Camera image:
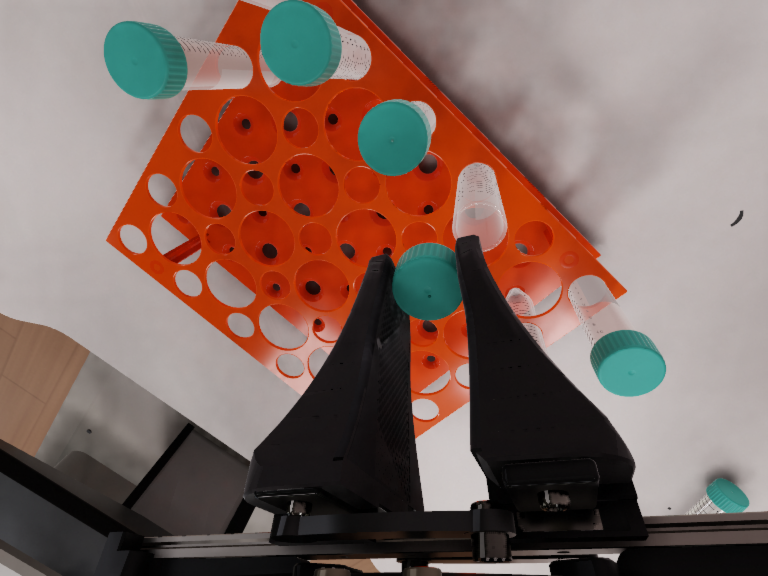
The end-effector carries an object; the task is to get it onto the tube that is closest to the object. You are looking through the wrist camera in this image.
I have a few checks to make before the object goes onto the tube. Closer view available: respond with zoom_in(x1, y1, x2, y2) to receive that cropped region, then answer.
zoom_in(330, 130, 550, 350)
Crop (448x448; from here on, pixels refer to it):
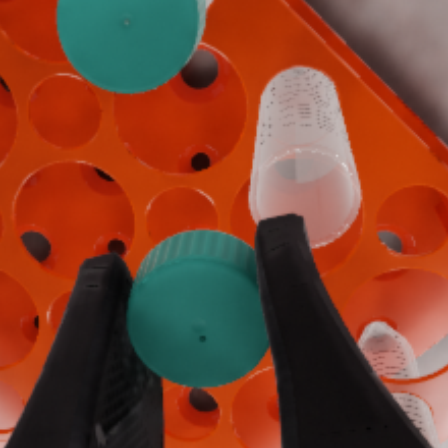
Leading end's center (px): (203, 295)
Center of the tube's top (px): (304, 198)
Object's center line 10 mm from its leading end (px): (199, 324)
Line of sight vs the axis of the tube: 18°
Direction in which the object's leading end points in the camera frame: [0.16, -0.44, 0.88]
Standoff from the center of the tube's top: 9 mm
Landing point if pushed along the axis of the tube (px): (208, 272)
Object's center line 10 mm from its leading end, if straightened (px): (197, 323)
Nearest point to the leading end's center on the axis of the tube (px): (305, 218)
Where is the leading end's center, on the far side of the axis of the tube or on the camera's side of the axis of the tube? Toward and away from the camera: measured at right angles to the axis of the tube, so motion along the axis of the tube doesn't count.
Far side
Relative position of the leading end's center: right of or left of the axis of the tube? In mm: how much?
14 mm left
